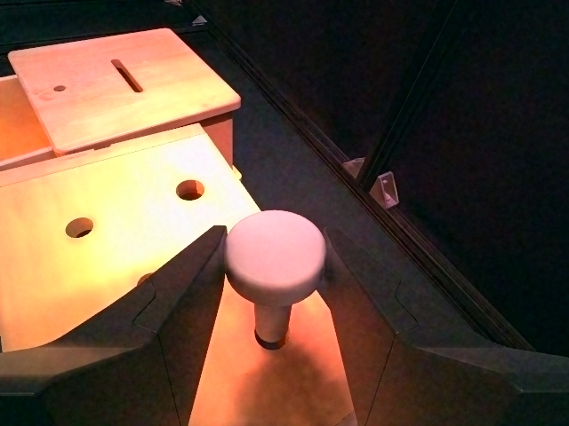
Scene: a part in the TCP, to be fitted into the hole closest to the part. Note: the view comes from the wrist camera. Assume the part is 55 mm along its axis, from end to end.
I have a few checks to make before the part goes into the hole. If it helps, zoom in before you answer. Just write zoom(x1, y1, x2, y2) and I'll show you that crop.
zoom(220, 250, 340, 370)
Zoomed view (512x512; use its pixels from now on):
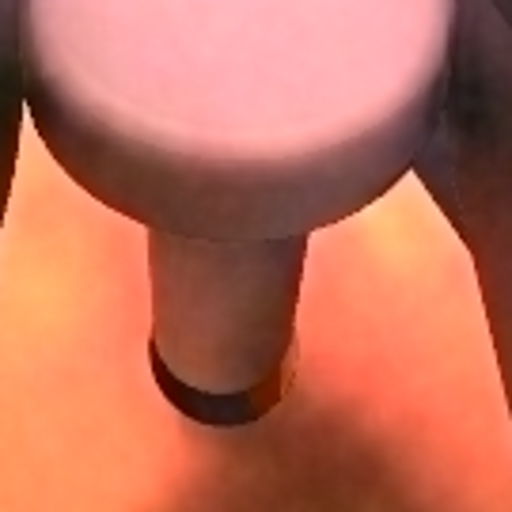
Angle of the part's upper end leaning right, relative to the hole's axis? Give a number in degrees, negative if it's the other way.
-7
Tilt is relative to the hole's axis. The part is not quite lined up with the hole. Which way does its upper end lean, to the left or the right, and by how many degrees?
To the left, 7°
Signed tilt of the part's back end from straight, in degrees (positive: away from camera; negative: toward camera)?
+7°
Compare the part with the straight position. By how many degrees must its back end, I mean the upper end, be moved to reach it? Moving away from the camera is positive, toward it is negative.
-7°
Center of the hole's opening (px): (223, 347)
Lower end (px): (223, 327)
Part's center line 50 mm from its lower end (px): (238, 14)
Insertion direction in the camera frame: [-0.14, 0.60, 0.79]
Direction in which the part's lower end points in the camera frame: [-0.05, 0.73, 0.69]
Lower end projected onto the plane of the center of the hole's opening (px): (216, 348)
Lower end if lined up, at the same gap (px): (231, 325)
